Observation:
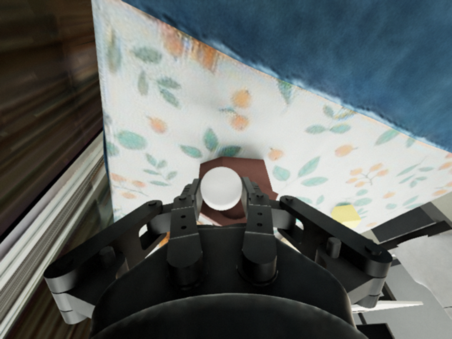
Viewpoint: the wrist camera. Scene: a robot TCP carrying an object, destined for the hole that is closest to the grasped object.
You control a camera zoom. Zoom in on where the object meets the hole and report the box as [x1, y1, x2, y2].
[170, 170, 270, 270]
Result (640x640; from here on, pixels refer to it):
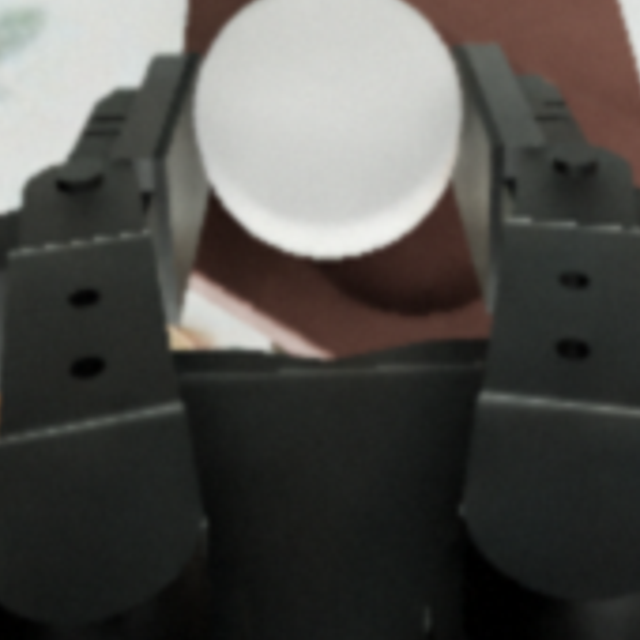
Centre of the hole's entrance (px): [412, 186]
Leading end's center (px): [329, 126]
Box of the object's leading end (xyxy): [200, 5, 458, 257]
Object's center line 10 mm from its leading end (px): [328, 109]
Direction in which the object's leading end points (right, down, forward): [0.00, 0.35, 0.94]
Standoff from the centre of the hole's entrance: 2.88 cm
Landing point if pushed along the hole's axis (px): [336, 193]
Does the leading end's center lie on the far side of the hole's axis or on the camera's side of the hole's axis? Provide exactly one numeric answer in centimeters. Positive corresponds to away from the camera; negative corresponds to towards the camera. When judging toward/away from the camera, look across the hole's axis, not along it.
-0.12
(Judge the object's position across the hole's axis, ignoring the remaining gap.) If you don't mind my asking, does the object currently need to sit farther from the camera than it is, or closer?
farther
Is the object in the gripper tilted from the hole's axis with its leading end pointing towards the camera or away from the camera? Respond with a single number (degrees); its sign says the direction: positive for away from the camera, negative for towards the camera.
9
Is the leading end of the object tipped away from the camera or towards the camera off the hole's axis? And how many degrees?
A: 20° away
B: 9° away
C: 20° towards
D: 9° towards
B
